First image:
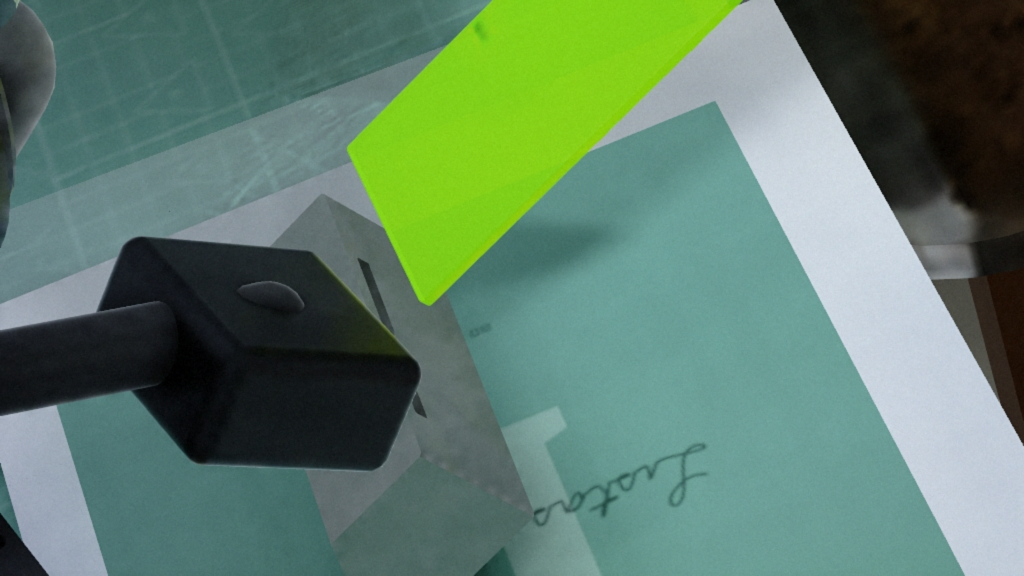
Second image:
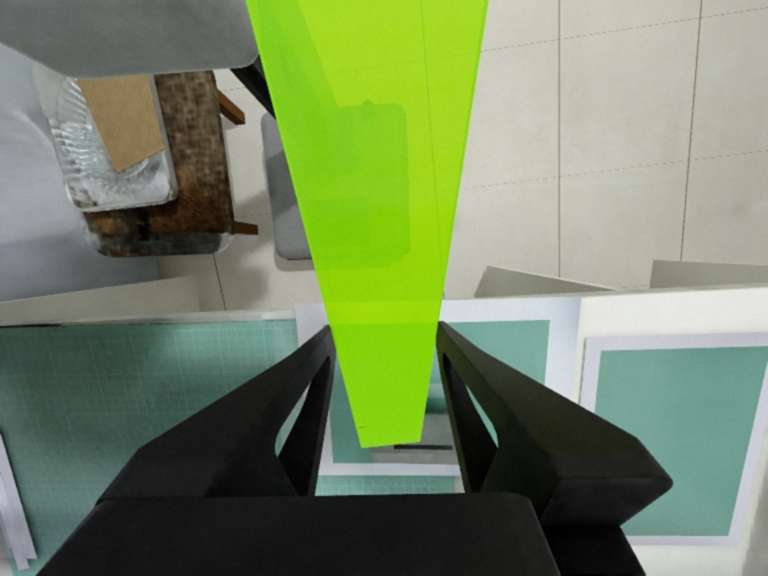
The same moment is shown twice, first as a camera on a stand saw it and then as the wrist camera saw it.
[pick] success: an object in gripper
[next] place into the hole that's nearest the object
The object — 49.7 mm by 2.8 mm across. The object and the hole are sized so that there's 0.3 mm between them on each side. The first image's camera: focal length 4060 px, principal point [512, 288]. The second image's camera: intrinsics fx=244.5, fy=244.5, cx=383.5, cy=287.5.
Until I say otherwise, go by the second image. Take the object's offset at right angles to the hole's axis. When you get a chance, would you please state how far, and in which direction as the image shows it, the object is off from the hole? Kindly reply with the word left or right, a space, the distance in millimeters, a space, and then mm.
left 27.3 mm
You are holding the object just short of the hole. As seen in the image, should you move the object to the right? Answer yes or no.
Yes
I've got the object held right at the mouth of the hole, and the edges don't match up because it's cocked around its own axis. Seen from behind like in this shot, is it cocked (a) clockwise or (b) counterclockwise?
b
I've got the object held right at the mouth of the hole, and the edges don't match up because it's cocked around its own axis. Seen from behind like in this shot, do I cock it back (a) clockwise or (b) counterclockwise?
a
